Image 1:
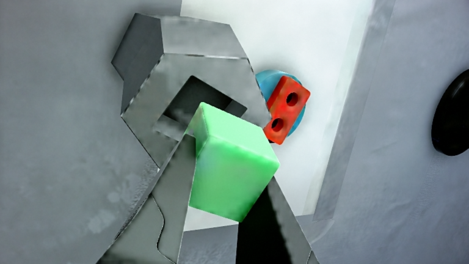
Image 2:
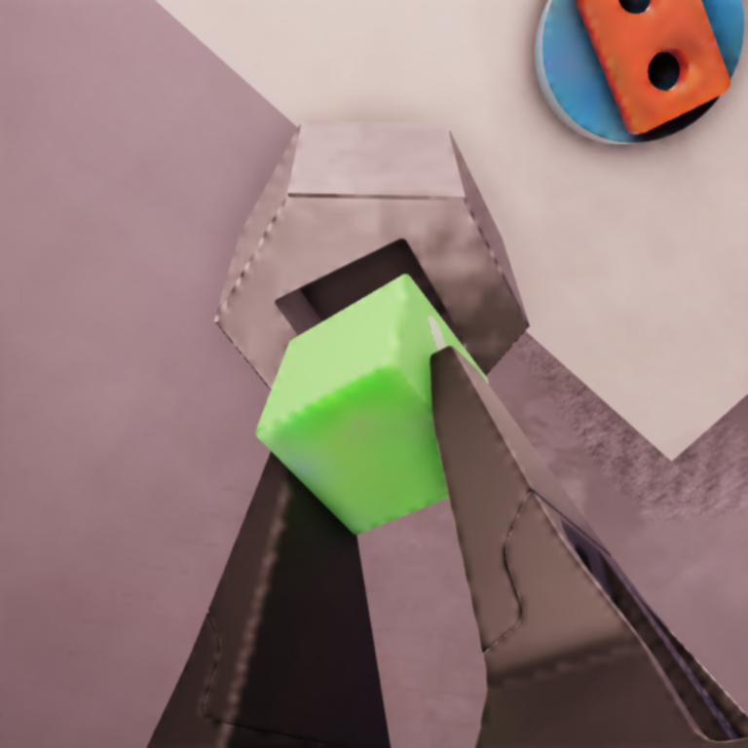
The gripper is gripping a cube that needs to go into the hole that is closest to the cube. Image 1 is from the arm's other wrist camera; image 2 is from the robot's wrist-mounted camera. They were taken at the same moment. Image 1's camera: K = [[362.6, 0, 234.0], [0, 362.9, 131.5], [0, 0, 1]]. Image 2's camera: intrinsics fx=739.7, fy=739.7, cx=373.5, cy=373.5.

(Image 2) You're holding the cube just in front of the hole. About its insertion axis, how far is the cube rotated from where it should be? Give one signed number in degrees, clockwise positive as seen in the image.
-7.8°

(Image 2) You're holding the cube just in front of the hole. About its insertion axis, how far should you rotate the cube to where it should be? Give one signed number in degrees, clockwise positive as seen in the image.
+7.8°

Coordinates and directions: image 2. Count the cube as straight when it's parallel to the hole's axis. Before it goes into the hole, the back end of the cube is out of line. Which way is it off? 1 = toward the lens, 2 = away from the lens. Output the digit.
1

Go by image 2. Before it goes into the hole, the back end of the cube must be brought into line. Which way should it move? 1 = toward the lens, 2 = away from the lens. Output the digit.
2

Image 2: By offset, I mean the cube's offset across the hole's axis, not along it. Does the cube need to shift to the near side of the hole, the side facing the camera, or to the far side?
far

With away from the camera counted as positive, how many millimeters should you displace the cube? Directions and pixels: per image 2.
3.2 mm

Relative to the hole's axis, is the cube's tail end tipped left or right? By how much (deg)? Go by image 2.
7.2 degrees left

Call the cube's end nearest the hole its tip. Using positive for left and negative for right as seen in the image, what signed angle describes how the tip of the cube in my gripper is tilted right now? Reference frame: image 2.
-7.2°

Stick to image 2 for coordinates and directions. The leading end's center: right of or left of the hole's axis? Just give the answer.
right

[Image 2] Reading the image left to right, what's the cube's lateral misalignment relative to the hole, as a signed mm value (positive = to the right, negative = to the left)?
+3.0 mm

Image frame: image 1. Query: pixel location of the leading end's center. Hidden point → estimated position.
[216, 142]

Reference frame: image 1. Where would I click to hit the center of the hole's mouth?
[200, 118]

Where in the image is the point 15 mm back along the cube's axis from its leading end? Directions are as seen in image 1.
[221, 163]

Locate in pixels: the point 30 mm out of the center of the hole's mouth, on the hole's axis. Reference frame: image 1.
[210, 163]

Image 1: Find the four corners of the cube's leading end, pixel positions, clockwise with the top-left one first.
[201, 100], [262, 127], [229, 179], [170, 158]

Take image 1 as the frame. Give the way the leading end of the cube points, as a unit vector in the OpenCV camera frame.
[-0.17, -0.46, 0.87]

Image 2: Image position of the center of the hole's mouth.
[372, 325]

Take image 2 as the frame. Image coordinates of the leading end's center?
[388, 359]

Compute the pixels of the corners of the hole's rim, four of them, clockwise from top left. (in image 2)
[272, 301], [404, 236], [468, 347], [345, 400]

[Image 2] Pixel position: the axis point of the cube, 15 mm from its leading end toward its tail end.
[379, 410]

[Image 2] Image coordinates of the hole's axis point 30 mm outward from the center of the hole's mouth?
[374, 420]

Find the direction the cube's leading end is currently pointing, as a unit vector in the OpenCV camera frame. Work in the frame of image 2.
[0.12, -0.58, 0.80]

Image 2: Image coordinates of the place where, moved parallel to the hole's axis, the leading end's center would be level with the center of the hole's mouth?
[386, 311]

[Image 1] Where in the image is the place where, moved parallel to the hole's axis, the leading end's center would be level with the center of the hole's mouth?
[210, 119]

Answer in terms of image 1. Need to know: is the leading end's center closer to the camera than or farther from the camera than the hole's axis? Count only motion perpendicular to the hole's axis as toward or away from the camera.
farther

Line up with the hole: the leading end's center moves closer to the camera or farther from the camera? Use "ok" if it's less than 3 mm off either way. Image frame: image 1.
ok

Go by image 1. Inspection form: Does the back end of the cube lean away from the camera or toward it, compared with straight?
The back end leans 7.4° toward the camera.

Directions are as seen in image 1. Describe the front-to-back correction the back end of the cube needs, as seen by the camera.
Leaning away from the camera
